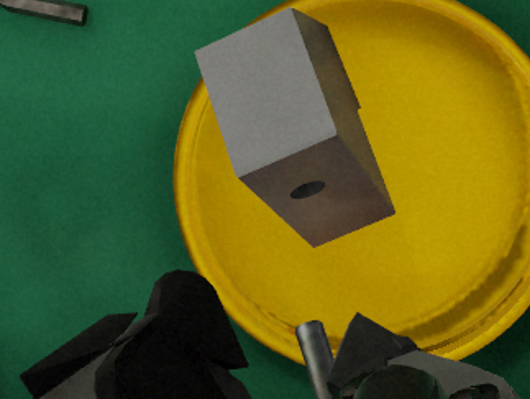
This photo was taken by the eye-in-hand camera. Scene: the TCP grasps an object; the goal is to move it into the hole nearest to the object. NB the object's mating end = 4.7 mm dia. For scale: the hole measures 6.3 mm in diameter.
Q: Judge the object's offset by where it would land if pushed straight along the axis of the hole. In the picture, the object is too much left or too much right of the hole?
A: Too much left
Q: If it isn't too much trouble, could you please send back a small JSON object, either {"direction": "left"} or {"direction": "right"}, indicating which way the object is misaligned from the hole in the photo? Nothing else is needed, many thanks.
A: {"direction": "left"}
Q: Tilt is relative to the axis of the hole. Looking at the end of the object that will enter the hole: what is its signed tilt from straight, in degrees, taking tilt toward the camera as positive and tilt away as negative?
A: 7°
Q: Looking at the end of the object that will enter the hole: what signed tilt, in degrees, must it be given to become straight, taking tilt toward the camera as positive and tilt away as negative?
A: -7°
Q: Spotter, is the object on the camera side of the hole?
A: Yes
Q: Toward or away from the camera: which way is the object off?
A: Toward the camera
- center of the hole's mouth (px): x=307, y=190
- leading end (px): x=307, y=323
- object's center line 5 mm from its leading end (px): x=316, y=352
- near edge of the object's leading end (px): x=306, y=321
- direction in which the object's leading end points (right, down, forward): [-0.31, -0.93, 0.19]
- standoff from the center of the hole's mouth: 23 mm
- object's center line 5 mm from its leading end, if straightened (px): x=316, y=351
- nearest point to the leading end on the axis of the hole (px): x=351, y=312
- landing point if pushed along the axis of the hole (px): x=264, y=199
